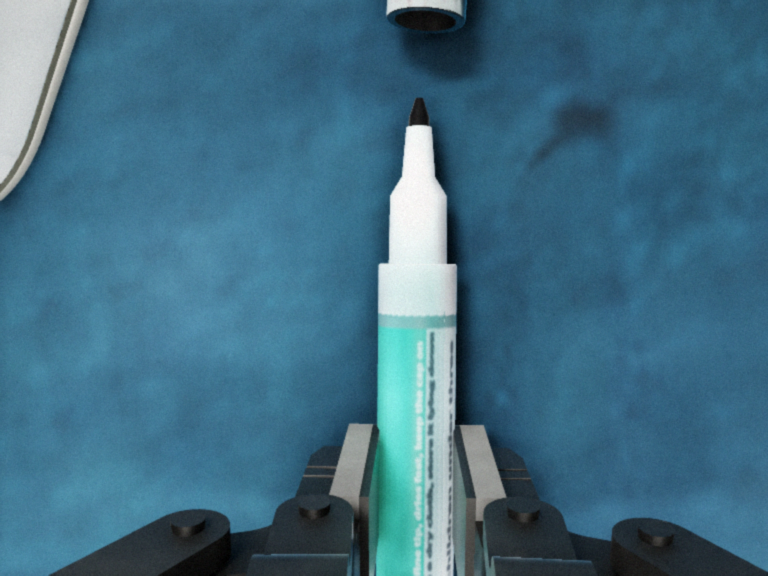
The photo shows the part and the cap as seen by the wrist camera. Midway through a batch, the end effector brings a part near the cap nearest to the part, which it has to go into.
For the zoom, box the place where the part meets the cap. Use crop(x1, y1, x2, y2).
crop(250, 0, 580, 330)
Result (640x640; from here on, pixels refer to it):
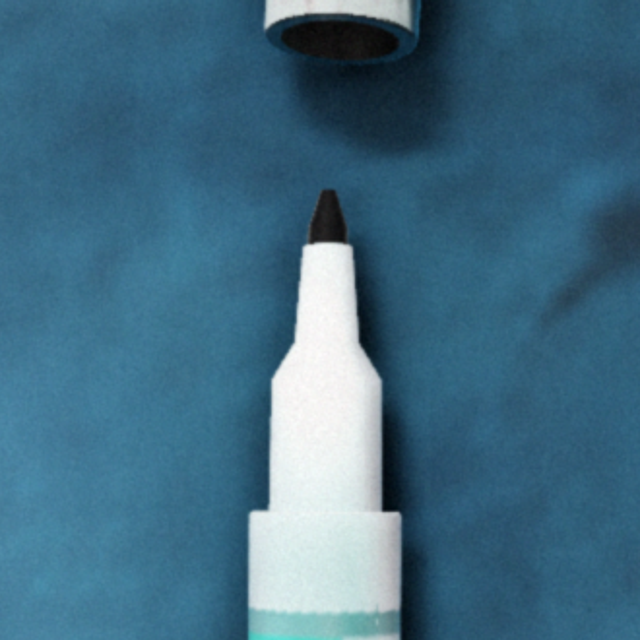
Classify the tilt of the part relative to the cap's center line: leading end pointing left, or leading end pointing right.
left
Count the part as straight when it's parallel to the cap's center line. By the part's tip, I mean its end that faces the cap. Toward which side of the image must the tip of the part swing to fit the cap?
Right
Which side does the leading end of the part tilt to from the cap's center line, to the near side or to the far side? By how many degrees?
0 deg
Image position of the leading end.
(328, 190)
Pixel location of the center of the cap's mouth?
(340, 40)
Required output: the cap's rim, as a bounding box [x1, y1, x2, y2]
[280, 20, 400, 60]
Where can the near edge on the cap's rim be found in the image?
(341, 20)
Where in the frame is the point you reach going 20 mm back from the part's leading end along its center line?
(326, 380)
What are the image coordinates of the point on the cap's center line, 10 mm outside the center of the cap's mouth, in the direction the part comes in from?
(333, 137)
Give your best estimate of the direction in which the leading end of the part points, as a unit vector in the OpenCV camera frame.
[0.01, -1.00, -0.03]
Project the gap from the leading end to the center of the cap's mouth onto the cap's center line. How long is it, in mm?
15.0 mm
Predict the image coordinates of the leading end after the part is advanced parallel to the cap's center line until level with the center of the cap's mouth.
(338, 47)
